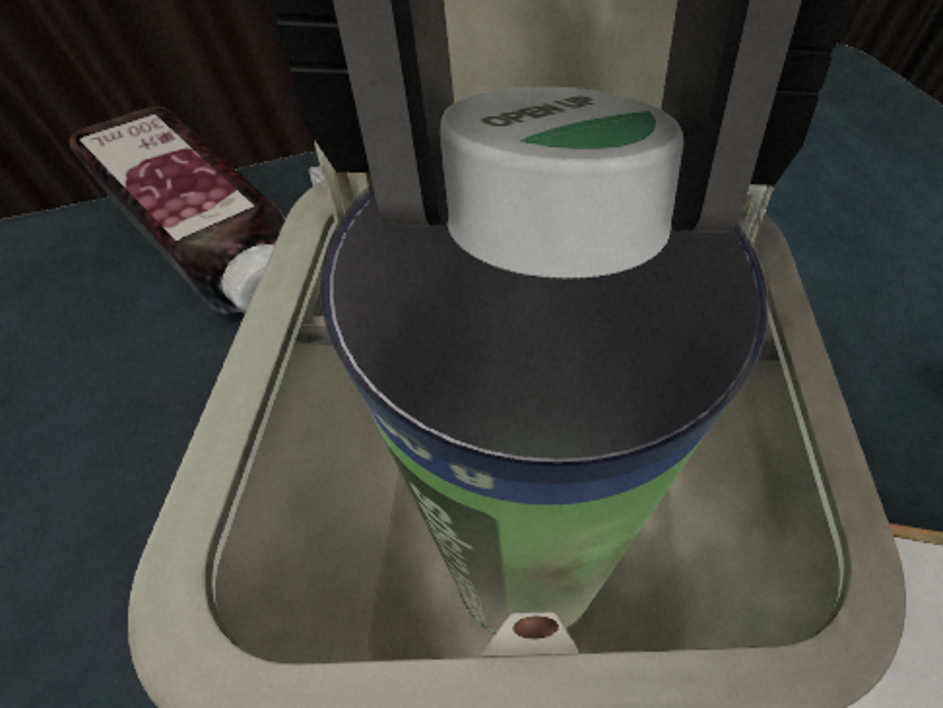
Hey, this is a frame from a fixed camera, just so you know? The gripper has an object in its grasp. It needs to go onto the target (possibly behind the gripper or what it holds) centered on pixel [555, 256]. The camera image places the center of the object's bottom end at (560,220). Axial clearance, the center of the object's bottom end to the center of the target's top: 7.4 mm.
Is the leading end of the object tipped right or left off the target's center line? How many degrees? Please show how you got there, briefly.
Leading end at (560,220)
10 mm back along its center line: (562,148)
If it were straight, that would be at (565,159)
The difference has a component of 4.1 px left
At about 7.87 px/mm, that's 4.1 / 7.87 = 0.5 mm
Its top leans asin(0.5 / 10) = 3° that way, so its leading end points right
Answer: right, 3°

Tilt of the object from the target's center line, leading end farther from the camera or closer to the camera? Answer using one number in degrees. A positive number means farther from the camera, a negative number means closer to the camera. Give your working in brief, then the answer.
Leading end at (560,220)
10 mm back along its center line: (562,148)
If it were straight, that would be at (565,159)
The difference has a component of 12.5 px farther from the camera
At about 4.76 px/mm, that's 12.5 / 4.76 = 2.6 mm
Its top leans asin(2.6 / 10) = 15° that way, so its leading end points closer to the camera
Answer: -15

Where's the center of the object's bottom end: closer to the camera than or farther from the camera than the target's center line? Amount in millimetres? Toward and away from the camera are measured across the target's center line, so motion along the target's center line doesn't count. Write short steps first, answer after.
Leading end at (560,220), target at (555,256)
Gap along the axis ≈ 7.4 mm
Pushed straight on, it lands at (557,257)
Its miss has a component of 0.5 px closer to the camera
Scale that way ≈ 4.71 px/mm
Offset = 0.5 / 4.71 = 0.1 mm
Answer: closer, 0.1 mm
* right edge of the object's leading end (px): (668,226)
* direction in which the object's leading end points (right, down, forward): [-0.06, 0.77, 0.64]
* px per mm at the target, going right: 6.5
